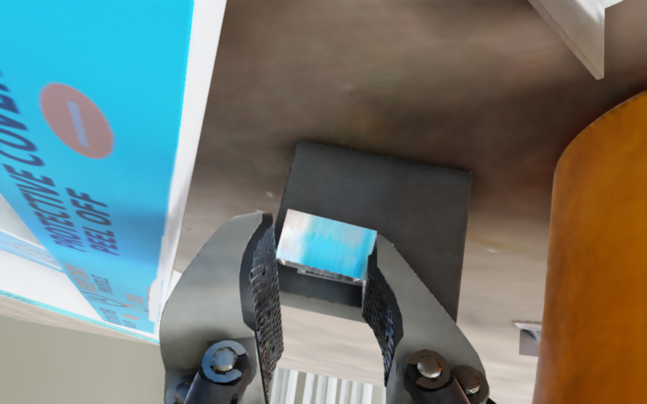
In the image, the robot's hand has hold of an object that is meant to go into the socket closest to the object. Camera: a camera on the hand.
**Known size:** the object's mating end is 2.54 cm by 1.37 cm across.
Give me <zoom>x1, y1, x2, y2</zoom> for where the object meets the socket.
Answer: <zoom>190, 150, 440, 400</zoom>
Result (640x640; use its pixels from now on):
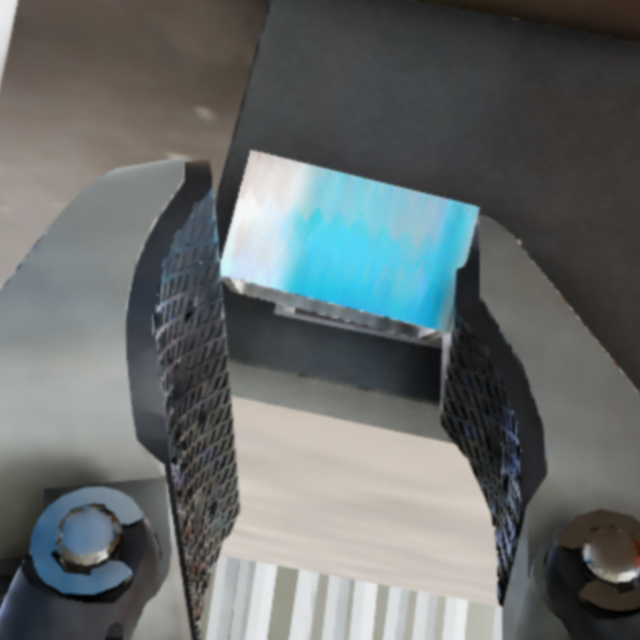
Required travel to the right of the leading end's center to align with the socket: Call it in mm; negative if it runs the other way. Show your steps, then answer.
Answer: Leading end at [342, 263], socket at [399, 276]
Gap along the axis ≈ 2.7 mm
Pushed straight in, it lands at [342, 269]
Its miss has a component of 56.9 px to the left
Scale that way ≈ 7.89 px/mm
Offset = 56.9 / 7.89 = 7.2 mm
Answer: 7.2
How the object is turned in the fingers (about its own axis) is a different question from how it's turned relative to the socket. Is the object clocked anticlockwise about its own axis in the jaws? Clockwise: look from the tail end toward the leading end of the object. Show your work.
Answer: Across its leading end, its midline runs from [245, 238] to [440, 288]
Square in the fingers, that would run from [241, 266] to [443, 260]
So it's rolled about 16° clockwise
Answer: No
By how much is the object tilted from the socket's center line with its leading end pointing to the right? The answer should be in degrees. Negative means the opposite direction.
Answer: -2
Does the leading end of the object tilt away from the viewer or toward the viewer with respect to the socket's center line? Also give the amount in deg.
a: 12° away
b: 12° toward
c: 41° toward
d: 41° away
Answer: a
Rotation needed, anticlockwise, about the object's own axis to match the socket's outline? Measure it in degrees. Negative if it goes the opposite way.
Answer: 2
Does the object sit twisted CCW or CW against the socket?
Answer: It sits twisted 2° CW.
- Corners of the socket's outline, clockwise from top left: [309, 202], [512, 243], [493, 354], [283, 310]
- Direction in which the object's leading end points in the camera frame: [-0.01, 0.19, 0.98]
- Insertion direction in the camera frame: [-0.01, 0.40, 0.92]
